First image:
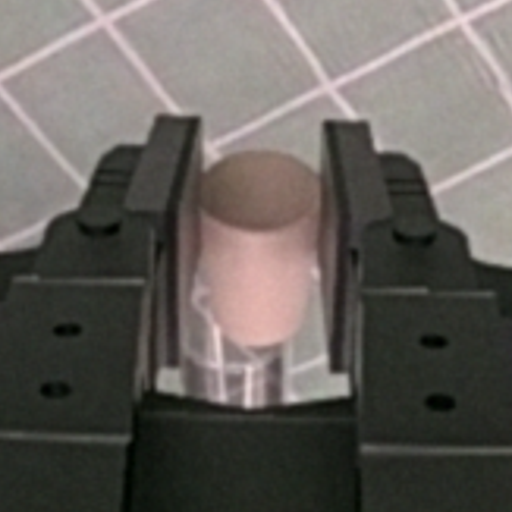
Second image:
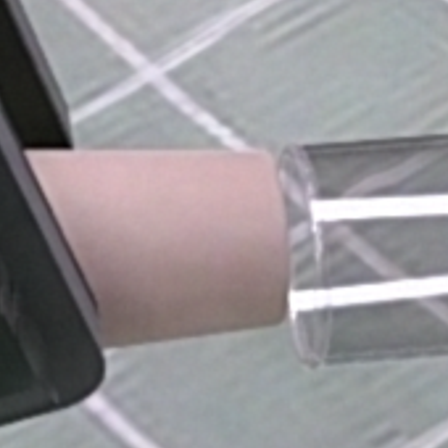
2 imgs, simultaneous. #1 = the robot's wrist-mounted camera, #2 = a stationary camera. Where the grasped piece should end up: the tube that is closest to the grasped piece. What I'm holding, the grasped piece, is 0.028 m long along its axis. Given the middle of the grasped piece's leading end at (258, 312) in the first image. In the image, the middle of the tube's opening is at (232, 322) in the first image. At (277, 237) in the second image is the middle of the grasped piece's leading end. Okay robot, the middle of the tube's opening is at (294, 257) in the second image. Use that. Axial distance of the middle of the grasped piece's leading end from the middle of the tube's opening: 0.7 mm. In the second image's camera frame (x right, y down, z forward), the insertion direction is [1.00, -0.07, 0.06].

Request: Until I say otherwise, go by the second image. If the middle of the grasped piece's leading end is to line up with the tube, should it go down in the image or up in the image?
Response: Down

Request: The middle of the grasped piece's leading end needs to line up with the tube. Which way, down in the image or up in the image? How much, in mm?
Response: Down, 2 mm

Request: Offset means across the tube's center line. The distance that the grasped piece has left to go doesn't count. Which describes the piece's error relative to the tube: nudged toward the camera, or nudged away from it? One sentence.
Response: It's nudged away from the camera.

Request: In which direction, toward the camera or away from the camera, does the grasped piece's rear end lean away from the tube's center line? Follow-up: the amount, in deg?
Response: Away, 1°

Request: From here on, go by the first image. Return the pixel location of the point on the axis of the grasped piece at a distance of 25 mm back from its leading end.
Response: (260, 202)

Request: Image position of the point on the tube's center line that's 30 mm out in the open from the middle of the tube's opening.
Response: (228, 187)

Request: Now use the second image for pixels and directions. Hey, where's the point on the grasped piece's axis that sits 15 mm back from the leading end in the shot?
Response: (108, 249)

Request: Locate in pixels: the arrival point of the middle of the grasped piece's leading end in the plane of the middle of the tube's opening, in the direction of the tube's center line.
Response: (285, 237)

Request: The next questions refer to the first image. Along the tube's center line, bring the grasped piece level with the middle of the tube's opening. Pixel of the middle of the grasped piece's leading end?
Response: (258, 315)

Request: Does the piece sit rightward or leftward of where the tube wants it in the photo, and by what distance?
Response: Rightward, 4 mm

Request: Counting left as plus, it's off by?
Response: -4 mm
